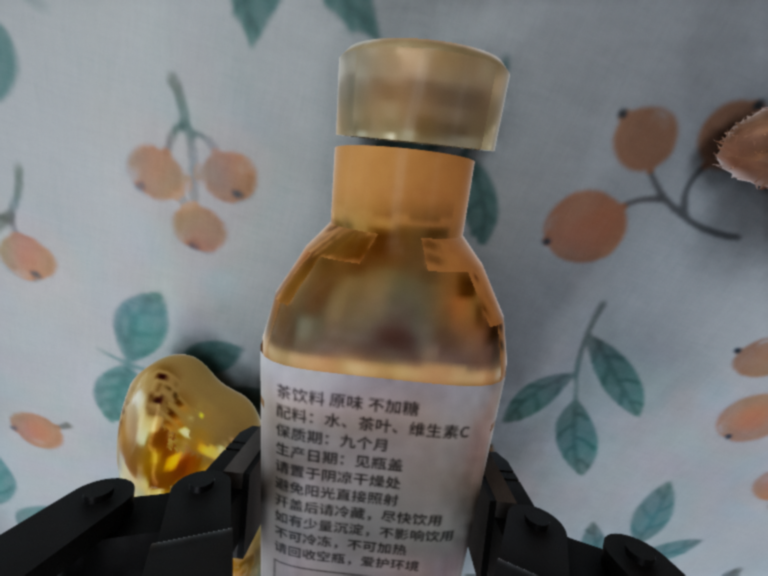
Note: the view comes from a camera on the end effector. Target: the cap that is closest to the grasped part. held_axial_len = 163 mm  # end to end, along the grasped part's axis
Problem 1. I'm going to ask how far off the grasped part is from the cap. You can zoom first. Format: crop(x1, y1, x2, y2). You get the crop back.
crop(160, 90, 630, 560)
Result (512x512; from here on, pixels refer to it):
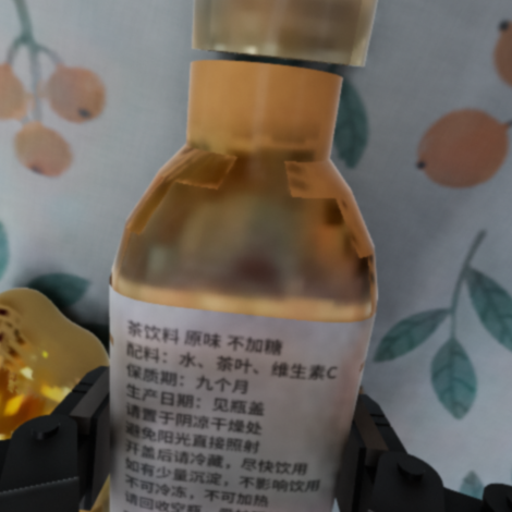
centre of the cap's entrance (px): (277, 57)
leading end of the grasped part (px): (266, 71)
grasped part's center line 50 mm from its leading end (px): (245, 268)
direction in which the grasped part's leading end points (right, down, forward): [0.10, -0.96, -0.28]
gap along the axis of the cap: 3.3 mm
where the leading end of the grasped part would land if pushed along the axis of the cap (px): (267, 56)

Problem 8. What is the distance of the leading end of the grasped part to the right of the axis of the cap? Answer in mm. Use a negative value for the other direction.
-2.2

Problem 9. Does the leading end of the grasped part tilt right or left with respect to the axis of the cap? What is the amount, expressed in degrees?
0°

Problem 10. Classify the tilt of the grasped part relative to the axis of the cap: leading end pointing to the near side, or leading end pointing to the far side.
far side

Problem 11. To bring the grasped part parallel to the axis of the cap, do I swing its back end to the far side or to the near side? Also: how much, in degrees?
far side, 6°
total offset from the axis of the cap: 3.4 mm
